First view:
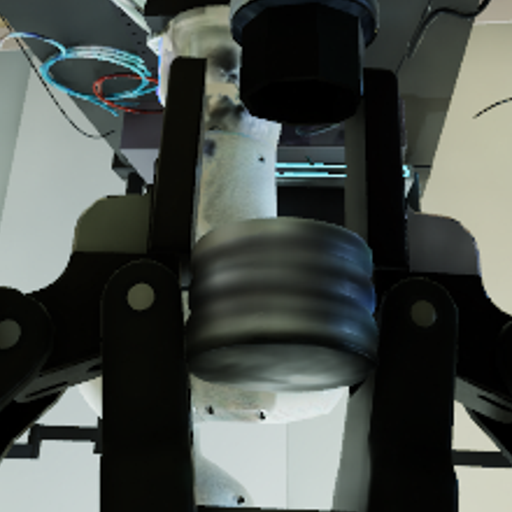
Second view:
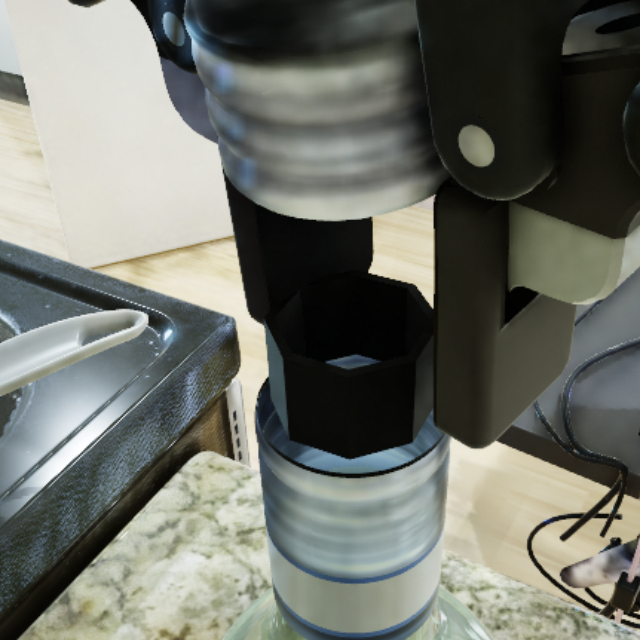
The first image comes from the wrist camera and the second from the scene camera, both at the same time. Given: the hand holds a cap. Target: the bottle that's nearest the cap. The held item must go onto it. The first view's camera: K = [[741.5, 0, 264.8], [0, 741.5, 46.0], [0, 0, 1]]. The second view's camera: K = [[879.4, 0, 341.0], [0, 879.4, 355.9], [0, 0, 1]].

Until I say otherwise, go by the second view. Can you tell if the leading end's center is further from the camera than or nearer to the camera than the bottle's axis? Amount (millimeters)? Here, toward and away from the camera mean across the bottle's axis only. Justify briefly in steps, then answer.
The second view: leading end at [353, 140], bottle at [352, 319]
The first view: leading end at [281, 253], bottle at [303, 103]
Let g be the gap along the axis, d the offset away from the second view's camera, and s the offset to the right in the second view
s ≈ 0.3 mm
In the second view it looks 19.9 mm out along the axis: 0.8 g + 0.6 d = 19.9
In the first view it looks -3.4 mm across the axis (right is positive): 0.59 d - 0.81 s = -3.4
Solving: g = 28.9 mm, d = -5.4 mm
=> nearer, 5.4 mm
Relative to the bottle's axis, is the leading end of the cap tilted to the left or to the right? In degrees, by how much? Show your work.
Leading end at [353, 140]
10 mm back along its center line: [341, 57]
If it were straight, that would be at [352, 51]
The difference has a component of 10.6 px to the left
At about 9.63 px/mm, that's 10.6 / 9.63 = 1.1 mm
Its back end leans asin(1.1 / 10) = 6° that way, so its leading end points to the right
=> right, 6 degrees
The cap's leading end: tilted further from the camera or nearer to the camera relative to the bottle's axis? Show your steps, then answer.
Leading end at [353, 140]
10 mm back along its center line: [341, 57]
If it were straight, that would be at [352, 51]
The difference has a component of 4.3 px nearer to the camera
At about 3.51 px/mm, that's 4.3 / 3.51 = 1.2 mm
Its back end leans asin(1.2 / 10) = 7° that way, so its leading end points further from the camera
=> further
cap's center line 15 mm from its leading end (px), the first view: [280, 348]
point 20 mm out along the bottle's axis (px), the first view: [302, 208]
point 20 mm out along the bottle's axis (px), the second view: [351, 188]
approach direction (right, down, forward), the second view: [0.02, 0.78, 0.63]
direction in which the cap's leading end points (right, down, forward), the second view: [0.13, 0.69, 0.72]
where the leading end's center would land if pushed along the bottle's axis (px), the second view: [355, 343]
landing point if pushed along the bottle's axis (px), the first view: [284, 94]
